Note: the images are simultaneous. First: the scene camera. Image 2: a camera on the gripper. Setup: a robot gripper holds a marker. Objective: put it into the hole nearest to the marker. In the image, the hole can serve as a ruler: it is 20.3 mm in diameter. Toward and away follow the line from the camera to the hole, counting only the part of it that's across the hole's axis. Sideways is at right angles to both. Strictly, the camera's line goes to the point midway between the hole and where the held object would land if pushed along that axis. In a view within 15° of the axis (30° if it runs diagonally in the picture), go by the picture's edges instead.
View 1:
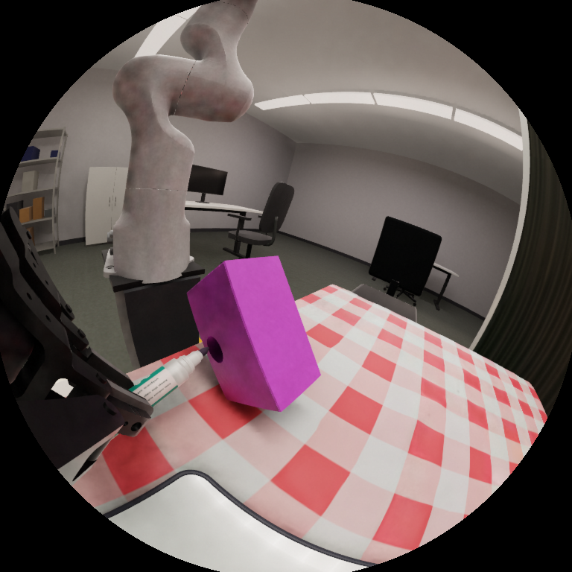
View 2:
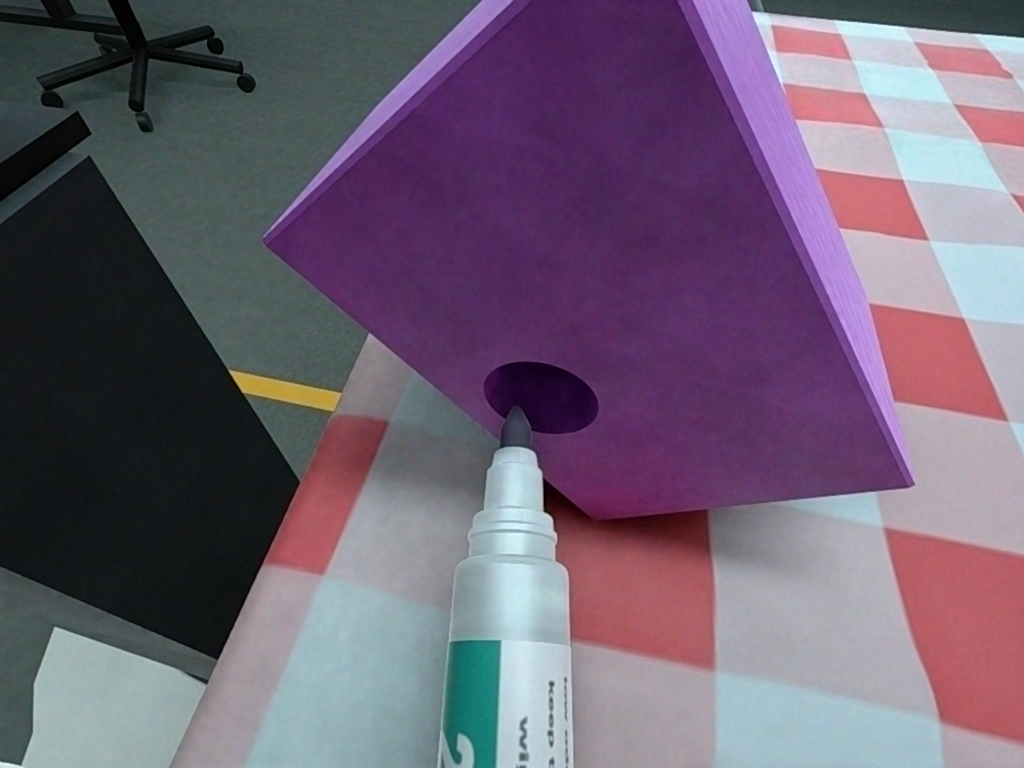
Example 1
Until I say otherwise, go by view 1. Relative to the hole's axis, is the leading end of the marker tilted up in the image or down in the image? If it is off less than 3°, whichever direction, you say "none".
Up
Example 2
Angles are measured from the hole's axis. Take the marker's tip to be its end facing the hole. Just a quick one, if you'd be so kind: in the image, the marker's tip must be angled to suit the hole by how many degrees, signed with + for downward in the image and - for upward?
+13°
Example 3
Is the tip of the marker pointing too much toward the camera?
No
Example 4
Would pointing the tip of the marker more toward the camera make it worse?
No
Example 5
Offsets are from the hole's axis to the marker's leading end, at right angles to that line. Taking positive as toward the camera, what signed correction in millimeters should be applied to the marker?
+2.0 mm
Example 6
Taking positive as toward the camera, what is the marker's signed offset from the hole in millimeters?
-2.0 mm
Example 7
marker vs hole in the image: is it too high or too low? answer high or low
high
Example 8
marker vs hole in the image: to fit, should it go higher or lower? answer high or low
low
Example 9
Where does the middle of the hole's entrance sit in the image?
(214, 349)
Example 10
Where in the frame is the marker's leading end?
(208, 347)
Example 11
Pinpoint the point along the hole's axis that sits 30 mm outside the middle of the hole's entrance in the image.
(176, 364)
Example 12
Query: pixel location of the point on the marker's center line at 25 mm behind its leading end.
(182, 367)
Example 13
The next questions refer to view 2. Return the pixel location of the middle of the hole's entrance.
(539, 400)
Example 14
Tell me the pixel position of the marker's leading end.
(516, 407)
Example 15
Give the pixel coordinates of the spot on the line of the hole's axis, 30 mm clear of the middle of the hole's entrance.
(495, 571)
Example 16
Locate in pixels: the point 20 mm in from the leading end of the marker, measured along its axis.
(513, 525)
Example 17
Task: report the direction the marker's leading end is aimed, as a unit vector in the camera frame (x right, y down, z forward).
[0.03, -0.86, 0.51]
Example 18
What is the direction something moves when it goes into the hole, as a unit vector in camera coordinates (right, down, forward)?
[0.24, -0.77, 0.59]
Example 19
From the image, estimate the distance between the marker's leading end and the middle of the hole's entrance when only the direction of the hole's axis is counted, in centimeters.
0.28
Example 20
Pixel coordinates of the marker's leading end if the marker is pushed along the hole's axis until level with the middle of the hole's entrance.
(520, 394)
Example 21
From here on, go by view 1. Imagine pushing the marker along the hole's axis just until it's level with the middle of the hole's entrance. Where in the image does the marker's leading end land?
(211, 346)
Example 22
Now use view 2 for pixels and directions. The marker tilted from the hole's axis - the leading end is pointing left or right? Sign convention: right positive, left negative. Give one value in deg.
-12
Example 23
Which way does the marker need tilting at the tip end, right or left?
Right
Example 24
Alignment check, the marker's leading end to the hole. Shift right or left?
Right
